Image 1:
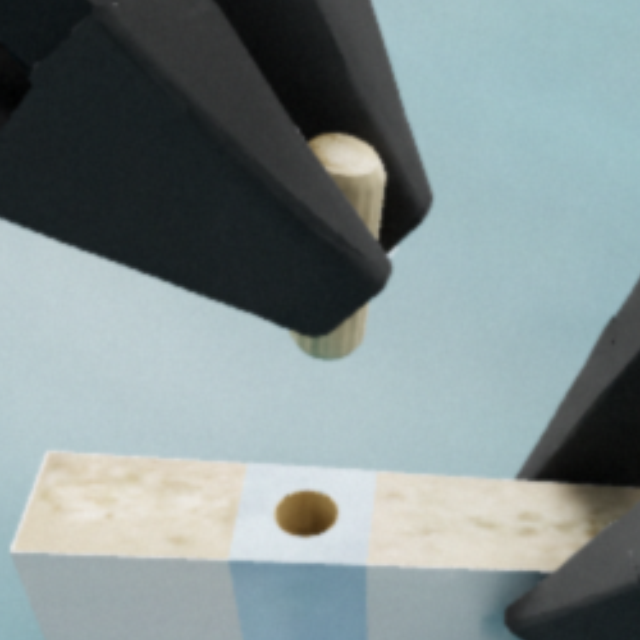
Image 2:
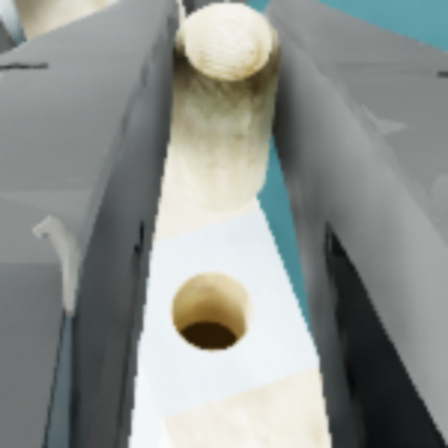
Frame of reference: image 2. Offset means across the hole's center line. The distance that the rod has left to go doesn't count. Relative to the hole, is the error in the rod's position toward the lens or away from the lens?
Away from the lens
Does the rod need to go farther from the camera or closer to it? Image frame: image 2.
Closer to the camera, by 2.3 mm.
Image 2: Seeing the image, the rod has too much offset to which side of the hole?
The left
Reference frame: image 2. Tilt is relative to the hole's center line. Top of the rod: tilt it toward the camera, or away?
Toward
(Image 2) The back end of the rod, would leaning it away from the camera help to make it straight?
No
